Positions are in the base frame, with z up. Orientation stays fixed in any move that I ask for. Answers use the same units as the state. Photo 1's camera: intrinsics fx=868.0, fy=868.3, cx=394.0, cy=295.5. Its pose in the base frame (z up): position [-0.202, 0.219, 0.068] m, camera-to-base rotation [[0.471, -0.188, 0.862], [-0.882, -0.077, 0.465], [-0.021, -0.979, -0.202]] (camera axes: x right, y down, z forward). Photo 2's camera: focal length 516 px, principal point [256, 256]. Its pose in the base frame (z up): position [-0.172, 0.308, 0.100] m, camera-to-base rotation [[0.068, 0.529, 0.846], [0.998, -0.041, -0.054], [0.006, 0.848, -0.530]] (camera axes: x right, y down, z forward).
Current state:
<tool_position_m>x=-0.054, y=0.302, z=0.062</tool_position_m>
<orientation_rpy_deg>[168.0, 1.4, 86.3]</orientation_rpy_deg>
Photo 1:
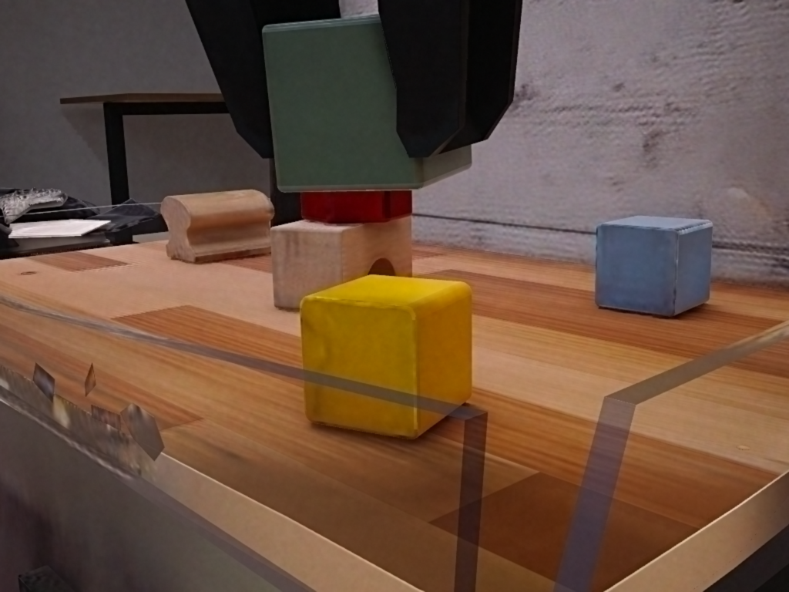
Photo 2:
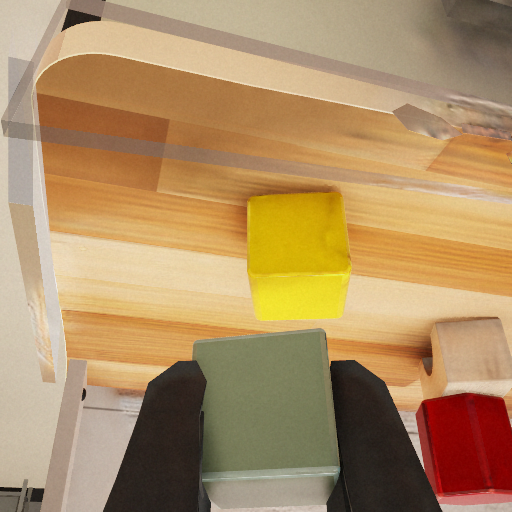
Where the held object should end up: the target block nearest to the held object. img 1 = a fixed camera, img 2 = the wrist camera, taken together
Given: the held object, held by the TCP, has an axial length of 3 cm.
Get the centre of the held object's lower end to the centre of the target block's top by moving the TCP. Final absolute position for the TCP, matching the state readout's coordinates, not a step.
x=-0.035, y=0.311, z=0.037
